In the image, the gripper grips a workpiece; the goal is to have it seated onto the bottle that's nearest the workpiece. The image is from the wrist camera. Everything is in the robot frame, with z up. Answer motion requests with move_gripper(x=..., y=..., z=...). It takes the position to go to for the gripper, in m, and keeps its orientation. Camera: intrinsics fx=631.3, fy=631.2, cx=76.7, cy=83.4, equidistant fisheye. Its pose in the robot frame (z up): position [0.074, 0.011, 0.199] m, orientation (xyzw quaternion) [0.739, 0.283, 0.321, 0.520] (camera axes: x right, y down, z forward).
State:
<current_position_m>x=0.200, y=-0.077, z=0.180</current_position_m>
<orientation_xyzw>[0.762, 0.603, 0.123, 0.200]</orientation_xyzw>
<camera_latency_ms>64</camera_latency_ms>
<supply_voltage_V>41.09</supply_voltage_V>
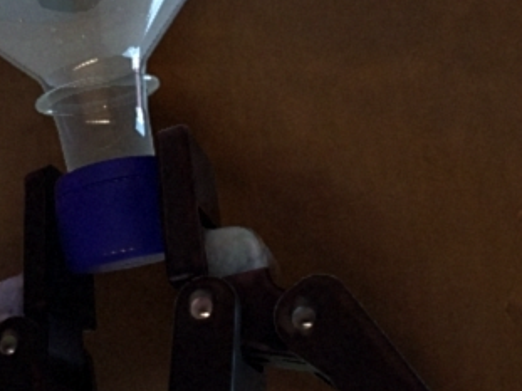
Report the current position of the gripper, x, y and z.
x=0.200, y=-0.077, z=0.180
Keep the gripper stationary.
move_gripper(x=0.200, y=-0.077, z=0.180)
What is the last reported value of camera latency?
64 ms
